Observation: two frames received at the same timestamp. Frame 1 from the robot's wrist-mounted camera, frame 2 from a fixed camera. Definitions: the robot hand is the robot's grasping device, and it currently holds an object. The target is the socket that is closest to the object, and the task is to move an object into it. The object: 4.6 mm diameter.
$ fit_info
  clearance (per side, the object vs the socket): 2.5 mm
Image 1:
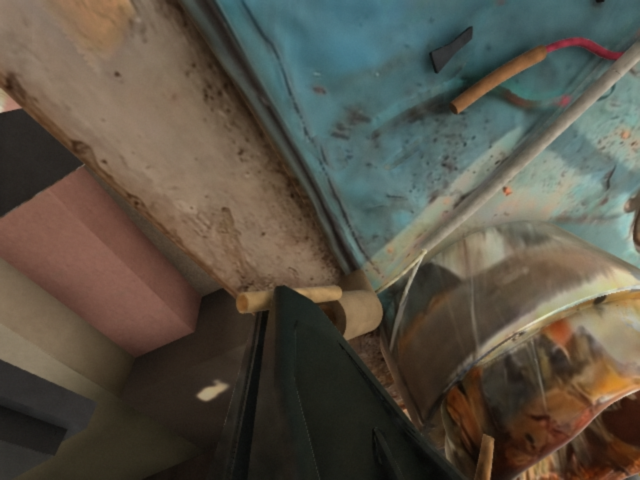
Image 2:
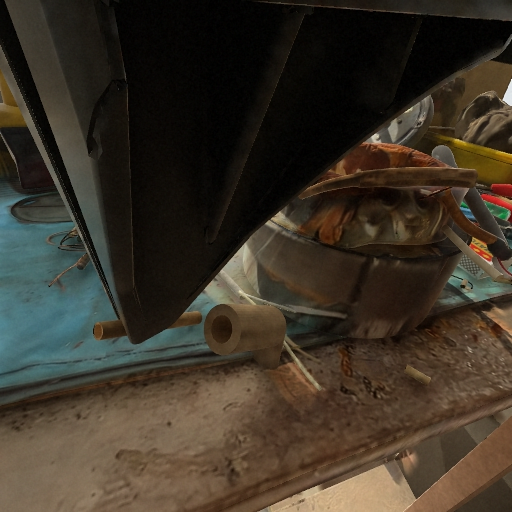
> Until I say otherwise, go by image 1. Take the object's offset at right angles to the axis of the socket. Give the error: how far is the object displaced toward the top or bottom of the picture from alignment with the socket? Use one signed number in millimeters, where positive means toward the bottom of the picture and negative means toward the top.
-8 mm
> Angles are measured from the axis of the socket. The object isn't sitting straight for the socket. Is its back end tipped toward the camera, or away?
Away
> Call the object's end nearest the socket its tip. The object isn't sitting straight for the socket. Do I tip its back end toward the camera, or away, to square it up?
Toward
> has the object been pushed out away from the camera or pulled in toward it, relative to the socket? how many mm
pulled in toward the camera, 7 mm
